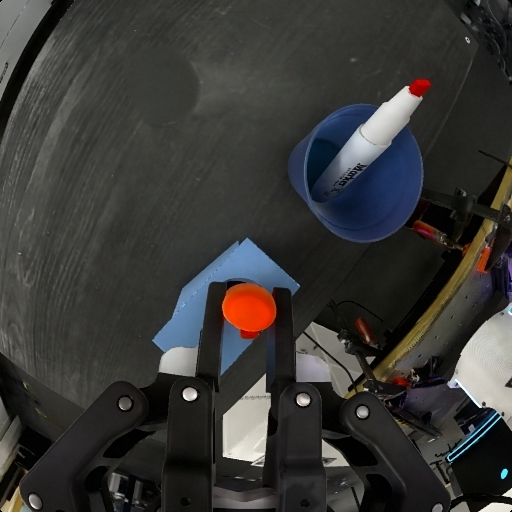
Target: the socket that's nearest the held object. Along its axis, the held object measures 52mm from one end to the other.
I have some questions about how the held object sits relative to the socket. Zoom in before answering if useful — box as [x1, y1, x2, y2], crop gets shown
[190, 270, 290, 370]
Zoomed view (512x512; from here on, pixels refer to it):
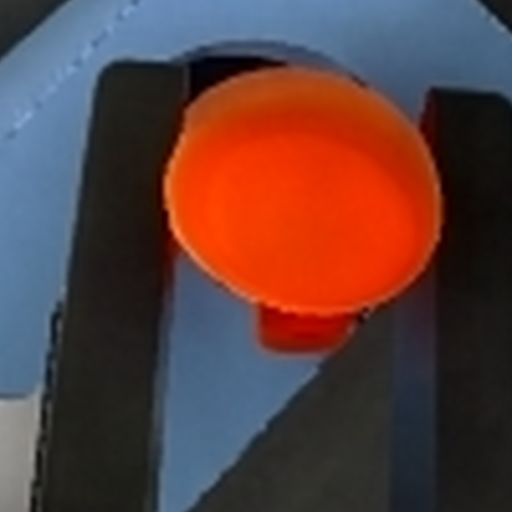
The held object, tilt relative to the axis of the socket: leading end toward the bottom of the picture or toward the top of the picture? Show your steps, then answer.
Leading end at (285, 159)
50 mm back along its center line: (314, 228)
If it were straight, that would be at (382, 178)
The difference has a component of 49.3 px toward the bottom of the picture
At about 16.38 px/mm, that's 49.3 / 16.38 = 3.0 mm
Its back end leans asin(3.0 / 50) = 3° that way, so its leading end points toward the top of the picture
So: up
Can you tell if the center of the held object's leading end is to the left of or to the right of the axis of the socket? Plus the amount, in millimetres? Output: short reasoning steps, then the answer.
Leading end at (285, 159), socket at (251, 151)
Gap along the axis ≈ 1.3 mm
Pushed straight in, it lands at (283, 158)
Its miss has a component of 32.1 px to the right
Scale that way ≈ 9.92 px/mm
Offset = 32.1 / 9.92 = 3.2 mm
So: 3.2 mm right
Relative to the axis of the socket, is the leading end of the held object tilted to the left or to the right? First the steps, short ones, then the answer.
Leading end at (285, 159)
50 mm back along its center line: (314, 228)
If it were straight, that would be at (382, 178)
The difference has a component of 67.5 px to the left
At about 16.31 px/mm, that's 67.5 / 16.31 = 4.1 mm
Its back end leans asin(4.1 / 50) = 5° that way, so its leading end points to the right
So: right
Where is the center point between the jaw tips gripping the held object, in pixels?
(295, 153)
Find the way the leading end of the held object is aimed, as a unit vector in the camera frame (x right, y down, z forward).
[-0.08, 0.10, 0.99]
